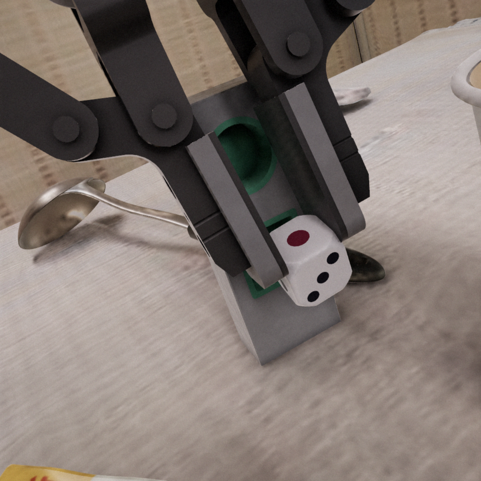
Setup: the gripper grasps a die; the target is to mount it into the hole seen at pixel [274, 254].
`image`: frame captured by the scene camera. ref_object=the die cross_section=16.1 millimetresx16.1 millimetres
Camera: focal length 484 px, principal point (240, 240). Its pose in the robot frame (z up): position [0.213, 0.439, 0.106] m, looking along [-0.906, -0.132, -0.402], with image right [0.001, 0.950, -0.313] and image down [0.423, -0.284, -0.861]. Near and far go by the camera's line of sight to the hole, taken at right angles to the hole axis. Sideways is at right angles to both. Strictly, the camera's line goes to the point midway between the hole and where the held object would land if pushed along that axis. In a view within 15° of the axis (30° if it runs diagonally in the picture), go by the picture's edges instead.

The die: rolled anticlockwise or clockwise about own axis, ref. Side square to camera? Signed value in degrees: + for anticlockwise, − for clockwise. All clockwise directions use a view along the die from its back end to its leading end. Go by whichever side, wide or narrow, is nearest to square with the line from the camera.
-16
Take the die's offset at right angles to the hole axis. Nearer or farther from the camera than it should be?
nearer
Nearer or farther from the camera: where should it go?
farther
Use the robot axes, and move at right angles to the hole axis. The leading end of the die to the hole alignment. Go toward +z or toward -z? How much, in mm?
-z, 11.7 mm
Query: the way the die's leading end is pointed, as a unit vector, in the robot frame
[-0.91, -0.33, 0.23]
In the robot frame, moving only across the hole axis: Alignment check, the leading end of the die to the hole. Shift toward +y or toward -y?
+y
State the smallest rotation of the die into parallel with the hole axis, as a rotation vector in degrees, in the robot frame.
[5, -12, 3]
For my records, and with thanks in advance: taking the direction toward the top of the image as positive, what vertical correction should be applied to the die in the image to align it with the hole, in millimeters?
-5.1 mm
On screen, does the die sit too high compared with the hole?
Yes
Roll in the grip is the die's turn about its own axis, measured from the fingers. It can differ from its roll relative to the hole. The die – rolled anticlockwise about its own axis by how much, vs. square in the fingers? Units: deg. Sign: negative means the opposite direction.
1
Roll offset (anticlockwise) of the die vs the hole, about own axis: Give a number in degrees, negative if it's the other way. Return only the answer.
8
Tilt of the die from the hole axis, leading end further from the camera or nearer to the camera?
Nearer
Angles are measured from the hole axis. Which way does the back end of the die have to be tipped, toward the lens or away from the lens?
Toward the lens
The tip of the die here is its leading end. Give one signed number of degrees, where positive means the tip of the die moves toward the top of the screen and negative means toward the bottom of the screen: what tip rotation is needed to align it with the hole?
-10
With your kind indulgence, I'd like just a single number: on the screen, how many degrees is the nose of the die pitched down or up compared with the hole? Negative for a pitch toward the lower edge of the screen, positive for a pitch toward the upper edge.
+10°
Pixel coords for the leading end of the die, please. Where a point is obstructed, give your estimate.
(291, 244)
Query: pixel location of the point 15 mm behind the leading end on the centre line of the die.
(320, 275)
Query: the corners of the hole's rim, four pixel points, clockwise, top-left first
(238, 241), (291, 214), (307, 266), (256, 292)
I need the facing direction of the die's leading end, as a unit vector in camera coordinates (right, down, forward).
[-0.39, -0.49, 0.78]
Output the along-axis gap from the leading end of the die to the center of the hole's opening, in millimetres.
22.0 mm
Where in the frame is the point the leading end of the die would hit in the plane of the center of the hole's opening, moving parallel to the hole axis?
(258, 224)
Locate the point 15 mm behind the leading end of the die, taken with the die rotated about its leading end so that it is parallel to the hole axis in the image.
(320, 262)
